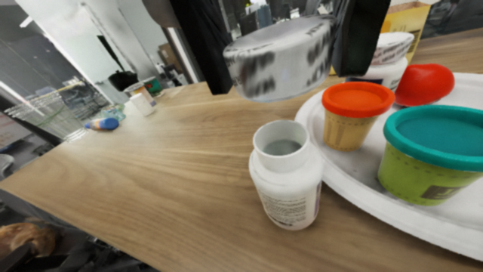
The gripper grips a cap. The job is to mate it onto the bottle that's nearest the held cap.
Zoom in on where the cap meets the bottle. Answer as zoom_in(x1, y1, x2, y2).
zoom_in(160, 0, 370, 210)
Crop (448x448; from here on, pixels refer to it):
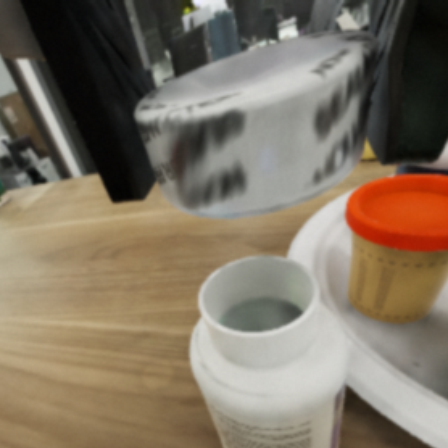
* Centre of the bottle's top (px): [255, 290]
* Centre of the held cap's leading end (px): [253, 170]
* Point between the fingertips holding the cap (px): [251, 174]
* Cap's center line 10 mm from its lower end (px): [247, 117]
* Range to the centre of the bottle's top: 8.3 cm
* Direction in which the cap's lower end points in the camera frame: [0.28, 0.72, 0.64]
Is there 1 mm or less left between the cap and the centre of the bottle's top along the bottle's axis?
No
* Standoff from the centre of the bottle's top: 30.4 mm
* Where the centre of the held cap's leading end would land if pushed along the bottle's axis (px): [266, 282]
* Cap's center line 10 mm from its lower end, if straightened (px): [247, 117]
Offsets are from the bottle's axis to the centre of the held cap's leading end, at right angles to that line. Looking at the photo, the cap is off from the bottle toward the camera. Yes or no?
No
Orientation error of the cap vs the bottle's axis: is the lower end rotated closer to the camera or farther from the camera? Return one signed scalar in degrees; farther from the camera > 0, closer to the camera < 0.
2
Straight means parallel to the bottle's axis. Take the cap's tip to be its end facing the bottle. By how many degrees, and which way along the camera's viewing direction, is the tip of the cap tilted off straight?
2° away from the camera
